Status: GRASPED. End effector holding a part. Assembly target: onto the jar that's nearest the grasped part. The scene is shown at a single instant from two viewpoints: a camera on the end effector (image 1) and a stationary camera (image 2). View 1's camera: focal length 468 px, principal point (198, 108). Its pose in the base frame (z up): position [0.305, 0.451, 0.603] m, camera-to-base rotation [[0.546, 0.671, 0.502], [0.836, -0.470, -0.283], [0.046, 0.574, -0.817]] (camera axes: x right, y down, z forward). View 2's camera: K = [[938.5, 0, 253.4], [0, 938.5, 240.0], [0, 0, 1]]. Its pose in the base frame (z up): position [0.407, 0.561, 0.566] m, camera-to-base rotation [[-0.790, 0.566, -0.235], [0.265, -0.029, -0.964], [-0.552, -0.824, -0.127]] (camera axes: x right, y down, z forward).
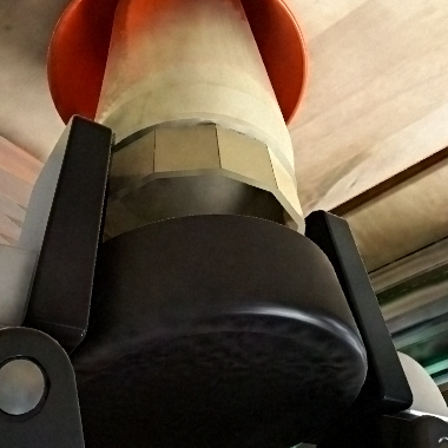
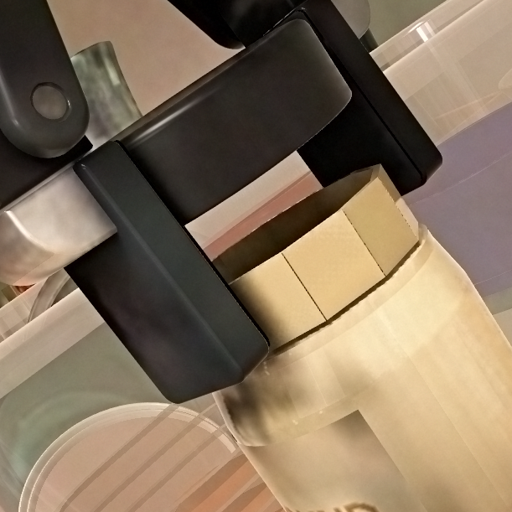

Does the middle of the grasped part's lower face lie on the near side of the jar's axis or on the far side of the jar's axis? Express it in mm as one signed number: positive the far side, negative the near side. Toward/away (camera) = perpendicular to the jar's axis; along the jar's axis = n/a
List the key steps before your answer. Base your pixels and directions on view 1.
View 1: leading end at (195, 311), jar at (194, 251)
View 2: leading end at (228, 176), jar at (270, 236)
Let g be the gap along the axis, d the offset away from view 1's camera, and s the offset to the right in view 1
s ≈ -0.3 mm
In view 1 it looks 9.8 mm out along the axis: 0.79 g + 0.61 d = 9.8
In view 2 it looks -0.4 mm across the axis (right is positive): -0.96 d - 0.29 s = -0.4
Solving: g = 12.0 mm, d = 0.5 mm
=> 0.5
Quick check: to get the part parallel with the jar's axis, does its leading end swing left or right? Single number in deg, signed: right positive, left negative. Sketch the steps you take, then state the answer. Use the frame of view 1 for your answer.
Leading end at (195, 311)
10 mm back along its center line: (201, 371)
If it were straight, that would be at (198, 371)
The difference has a component of 3.4 px right
At about 6.52 px/mm, that's 3.4 / 6.52 = 0.5 mm
Its rear end leans asin(0.5 / 10) = 3° that way, so its leading end points left
=> 3
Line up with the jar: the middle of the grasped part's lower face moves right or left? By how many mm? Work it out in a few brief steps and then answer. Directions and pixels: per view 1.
Leading end at (195, 311), jar at (194, 251)
Gap along the axis ≈ 12.0 mm
Pushed straight on, it lands at (192, 253)
Its miss has a component of 1.8 px left
Scale that way ≈ 5.23 px/mm
Offset = 1.8 / 5.23 = 0.3 mm
=> 0.3 mm right
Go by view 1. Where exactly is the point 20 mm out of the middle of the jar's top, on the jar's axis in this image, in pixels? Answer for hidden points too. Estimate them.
(199, 357)
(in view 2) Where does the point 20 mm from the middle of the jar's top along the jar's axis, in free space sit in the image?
(202, 134)
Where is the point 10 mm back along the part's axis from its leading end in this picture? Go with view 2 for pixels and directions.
(193, 126)
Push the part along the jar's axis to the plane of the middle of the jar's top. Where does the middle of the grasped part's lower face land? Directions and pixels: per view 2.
(268, 237)
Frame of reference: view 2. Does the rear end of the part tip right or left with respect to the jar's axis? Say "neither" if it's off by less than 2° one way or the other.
neither
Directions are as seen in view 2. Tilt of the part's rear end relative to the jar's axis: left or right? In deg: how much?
1° left
